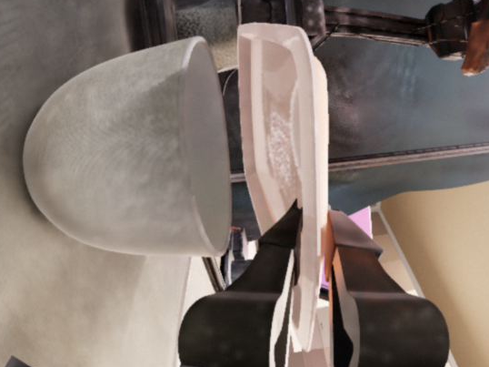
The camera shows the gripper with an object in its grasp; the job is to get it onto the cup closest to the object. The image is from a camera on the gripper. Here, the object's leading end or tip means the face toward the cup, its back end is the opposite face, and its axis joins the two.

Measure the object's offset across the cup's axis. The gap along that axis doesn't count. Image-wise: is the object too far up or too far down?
Too far down
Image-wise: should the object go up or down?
Up
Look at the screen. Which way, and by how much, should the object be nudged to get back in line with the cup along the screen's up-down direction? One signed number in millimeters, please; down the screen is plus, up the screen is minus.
-2.5 mm
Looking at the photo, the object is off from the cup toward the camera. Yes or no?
No
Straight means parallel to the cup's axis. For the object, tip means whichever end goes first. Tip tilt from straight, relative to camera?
10° toward the camera.
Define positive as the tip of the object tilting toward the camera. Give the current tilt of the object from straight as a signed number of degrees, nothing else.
10
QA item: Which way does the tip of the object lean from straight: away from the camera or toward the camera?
The tip leans 10° toward the camera.
